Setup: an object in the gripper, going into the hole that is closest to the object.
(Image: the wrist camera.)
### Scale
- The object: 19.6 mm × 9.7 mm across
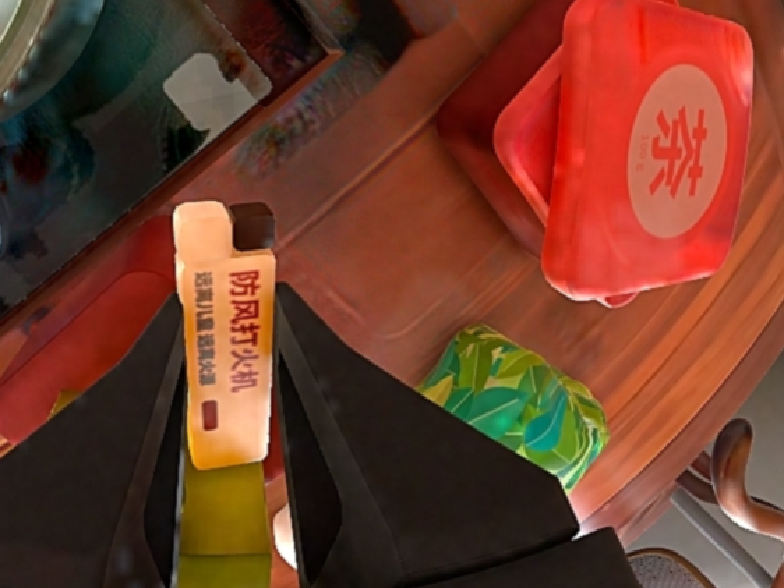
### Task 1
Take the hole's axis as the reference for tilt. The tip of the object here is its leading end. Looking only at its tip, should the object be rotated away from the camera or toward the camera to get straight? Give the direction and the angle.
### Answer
Toward the camera, 7.2°
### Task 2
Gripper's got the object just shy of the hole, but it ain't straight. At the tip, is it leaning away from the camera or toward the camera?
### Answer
Away
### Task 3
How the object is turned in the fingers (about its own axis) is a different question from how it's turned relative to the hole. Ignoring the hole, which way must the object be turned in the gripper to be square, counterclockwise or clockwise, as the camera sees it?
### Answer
It must be turned clockwise in the gripper.
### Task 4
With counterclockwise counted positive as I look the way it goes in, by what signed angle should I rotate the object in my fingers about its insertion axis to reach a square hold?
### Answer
-10.4°
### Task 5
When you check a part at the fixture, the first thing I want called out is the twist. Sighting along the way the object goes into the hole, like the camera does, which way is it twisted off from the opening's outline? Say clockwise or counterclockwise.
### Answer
counterclockwise
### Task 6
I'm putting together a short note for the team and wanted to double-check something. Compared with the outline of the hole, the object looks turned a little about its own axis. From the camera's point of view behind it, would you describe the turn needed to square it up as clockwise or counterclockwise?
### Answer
Clockwise
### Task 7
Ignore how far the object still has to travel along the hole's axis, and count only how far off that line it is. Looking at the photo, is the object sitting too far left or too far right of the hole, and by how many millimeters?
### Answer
Too far right, 23 mm
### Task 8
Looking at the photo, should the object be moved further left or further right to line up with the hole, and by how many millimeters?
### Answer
Further left, 23 mm
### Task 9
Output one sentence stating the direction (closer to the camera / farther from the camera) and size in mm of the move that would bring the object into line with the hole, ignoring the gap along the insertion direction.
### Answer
Move it 13 mm closer to the camera.
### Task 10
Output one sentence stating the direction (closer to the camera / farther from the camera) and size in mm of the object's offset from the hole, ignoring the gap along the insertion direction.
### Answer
The object is 13 mm farther from the camera.
